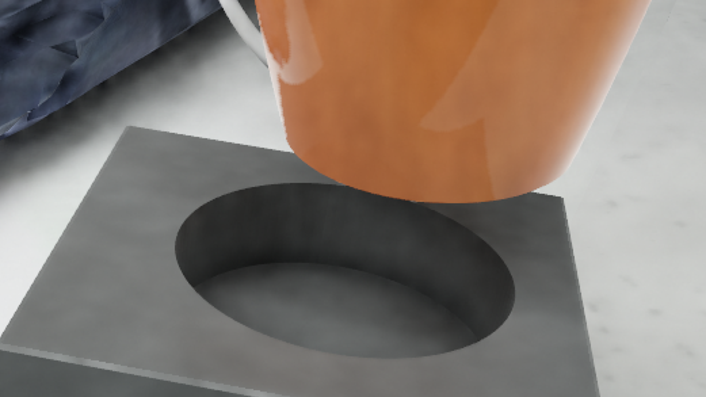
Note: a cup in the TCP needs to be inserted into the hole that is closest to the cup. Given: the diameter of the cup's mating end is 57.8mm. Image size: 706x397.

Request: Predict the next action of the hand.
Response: Tilt the cup's back end 5 degrees right, pivoting on its leading end. Move the cup 9.8 mm left and 11.7 mm closer to the camera. Then slide it straight in.
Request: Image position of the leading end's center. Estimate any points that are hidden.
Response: [426, 140]
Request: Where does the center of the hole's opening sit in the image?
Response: [344, 260]
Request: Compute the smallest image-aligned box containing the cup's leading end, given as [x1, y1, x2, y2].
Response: [283, 86, 574, 207]
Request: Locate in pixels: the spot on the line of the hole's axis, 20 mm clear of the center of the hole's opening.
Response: [363, 156]
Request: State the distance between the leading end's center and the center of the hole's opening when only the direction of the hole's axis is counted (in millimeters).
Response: 19.7 mm
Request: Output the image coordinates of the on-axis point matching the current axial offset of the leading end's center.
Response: [363, 157]
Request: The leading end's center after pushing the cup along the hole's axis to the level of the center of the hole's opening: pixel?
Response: [405, 240]
